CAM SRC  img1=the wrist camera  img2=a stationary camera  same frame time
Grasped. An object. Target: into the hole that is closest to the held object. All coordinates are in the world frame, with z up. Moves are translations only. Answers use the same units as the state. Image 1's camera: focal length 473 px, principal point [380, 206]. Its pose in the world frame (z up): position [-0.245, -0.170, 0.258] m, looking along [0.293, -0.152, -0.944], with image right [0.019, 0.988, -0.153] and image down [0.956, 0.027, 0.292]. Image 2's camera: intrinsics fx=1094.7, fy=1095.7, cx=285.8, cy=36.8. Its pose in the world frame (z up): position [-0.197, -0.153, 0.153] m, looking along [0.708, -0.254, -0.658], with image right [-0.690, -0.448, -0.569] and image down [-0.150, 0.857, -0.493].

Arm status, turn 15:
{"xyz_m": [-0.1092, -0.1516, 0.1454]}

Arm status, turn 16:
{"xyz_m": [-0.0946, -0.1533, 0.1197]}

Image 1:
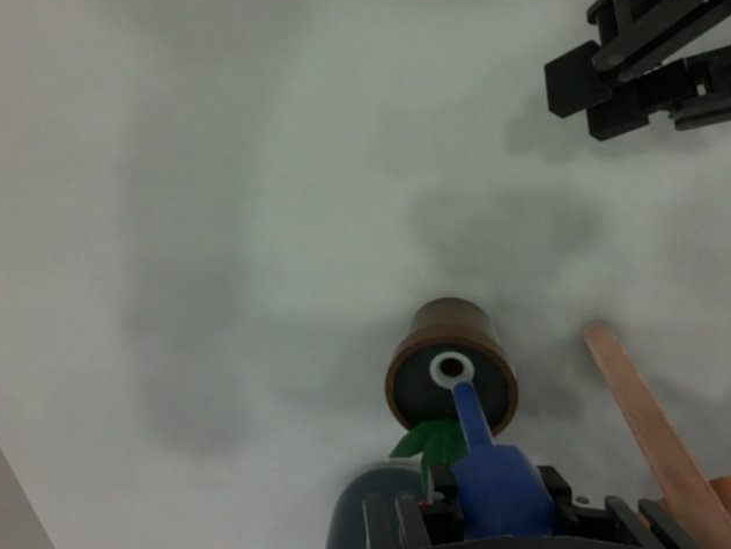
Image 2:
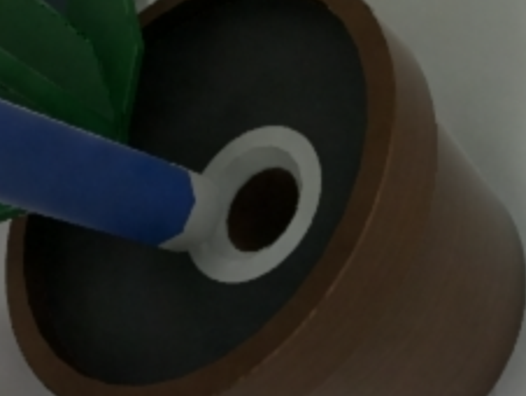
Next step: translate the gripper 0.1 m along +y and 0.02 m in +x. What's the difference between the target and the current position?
[0.0200, 0.1000, 0.0000]
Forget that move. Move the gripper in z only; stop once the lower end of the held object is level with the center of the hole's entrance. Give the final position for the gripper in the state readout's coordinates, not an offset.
[-0.0946, -0.1533, 0.1160]
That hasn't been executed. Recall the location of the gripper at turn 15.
[-0.1092, -0.1516, 0.1454]
